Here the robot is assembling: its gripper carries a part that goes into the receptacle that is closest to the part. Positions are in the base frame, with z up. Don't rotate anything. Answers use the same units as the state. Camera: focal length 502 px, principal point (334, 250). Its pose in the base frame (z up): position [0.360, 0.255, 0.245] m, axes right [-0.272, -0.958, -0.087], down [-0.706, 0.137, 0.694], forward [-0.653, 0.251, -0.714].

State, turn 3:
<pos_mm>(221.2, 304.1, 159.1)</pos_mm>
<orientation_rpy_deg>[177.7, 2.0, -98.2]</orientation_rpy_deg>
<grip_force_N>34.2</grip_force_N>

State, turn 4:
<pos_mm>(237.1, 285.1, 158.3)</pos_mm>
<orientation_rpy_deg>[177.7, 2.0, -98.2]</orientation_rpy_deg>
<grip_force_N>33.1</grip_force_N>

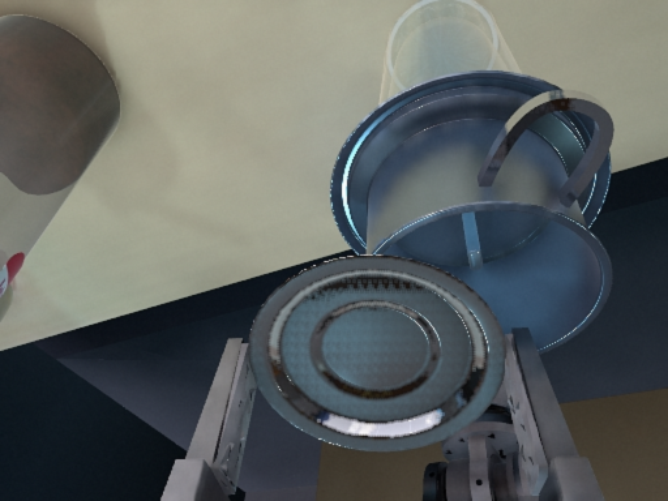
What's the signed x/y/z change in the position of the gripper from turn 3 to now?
(15.9, -19.0, -0.8)
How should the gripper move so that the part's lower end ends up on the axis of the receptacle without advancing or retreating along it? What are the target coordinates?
(244.5, 253.1, 158.3)
